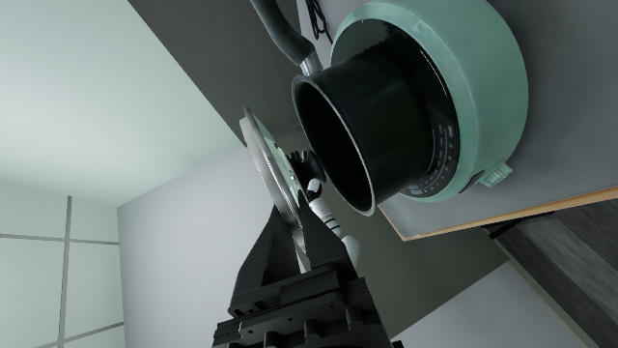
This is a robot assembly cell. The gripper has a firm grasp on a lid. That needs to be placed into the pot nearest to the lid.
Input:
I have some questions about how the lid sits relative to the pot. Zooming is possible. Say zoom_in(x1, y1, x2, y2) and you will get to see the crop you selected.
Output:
zoom_in(180, 10, 430, 260)
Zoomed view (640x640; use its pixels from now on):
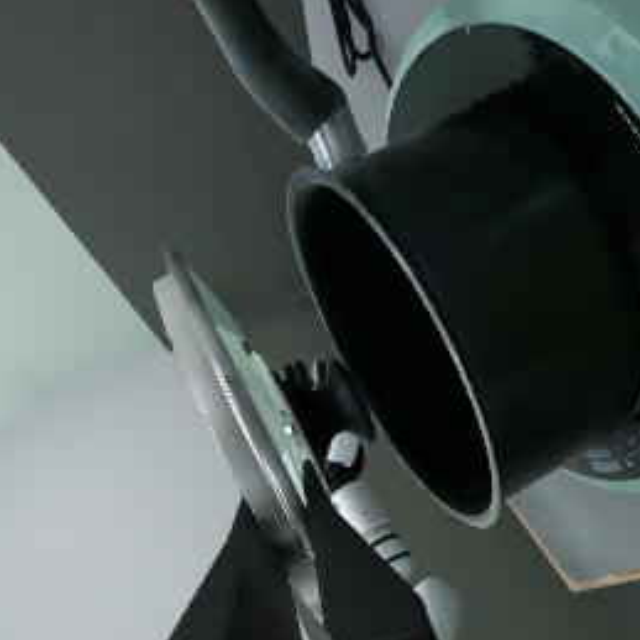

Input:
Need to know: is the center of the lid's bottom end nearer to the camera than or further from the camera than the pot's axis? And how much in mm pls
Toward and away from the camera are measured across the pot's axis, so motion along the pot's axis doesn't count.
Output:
Hard to tell from this view: somewhere between 19 mm nearer and 2 mm further. I'd look again from closer, or from another side.

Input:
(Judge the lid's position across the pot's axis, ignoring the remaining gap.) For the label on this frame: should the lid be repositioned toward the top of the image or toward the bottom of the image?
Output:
Top

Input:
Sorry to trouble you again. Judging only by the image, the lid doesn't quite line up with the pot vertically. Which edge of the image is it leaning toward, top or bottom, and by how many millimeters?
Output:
Bottom, 10 mm
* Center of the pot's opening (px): (381, 362)
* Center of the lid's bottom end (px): (358, 397)
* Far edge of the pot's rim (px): (355, 379)
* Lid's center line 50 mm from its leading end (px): (268, 442)
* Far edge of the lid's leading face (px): (351, 400)
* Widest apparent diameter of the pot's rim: 370 px
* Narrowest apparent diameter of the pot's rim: 96 px
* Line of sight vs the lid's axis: 79.3°
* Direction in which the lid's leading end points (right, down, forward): [0.89, -0.44, 0.12]
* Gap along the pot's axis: 19 mm
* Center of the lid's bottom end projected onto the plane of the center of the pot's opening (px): (391, 379)
